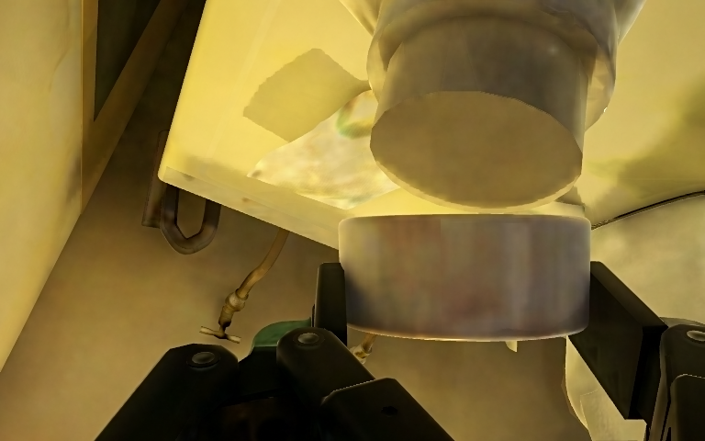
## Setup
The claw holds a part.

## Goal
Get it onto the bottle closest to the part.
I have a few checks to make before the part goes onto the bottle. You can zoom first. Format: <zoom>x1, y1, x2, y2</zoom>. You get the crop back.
<zoom>310, 0, 670, 360</zoom>
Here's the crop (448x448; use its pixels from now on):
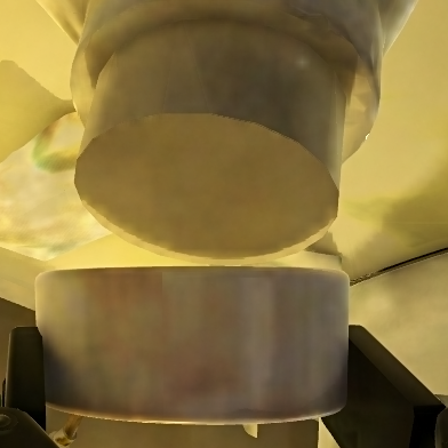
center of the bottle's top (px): [200, 199]
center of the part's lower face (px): [187, 271]
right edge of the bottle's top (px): [336, 220]
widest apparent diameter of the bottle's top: 266 px
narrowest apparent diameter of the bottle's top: 149 px
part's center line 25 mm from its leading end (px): [187, 395]
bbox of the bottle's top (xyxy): [74, 113, 338, 265]
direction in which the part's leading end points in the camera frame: [0.00, -1.00, 0.03]
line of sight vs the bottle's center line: 56 degrees
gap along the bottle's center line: 17 mm
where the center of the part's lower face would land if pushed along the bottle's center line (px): [199, 200]
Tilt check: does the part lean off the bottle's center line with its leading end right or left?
left
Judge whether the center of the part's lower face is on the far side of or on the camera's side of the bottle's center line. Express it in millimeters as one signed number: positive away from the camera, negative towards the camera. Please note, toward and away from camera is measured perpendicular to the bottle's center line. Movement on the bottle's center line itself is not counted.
0
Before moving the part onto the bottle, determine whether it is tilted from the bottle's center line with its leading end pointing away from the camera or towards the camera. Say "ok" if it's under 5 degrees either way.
towards
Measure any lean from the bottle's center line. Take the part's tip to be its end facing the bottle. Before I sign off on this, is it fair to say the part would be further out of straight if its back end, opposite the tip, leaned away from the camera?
Yes
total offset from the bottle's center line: 0 mm
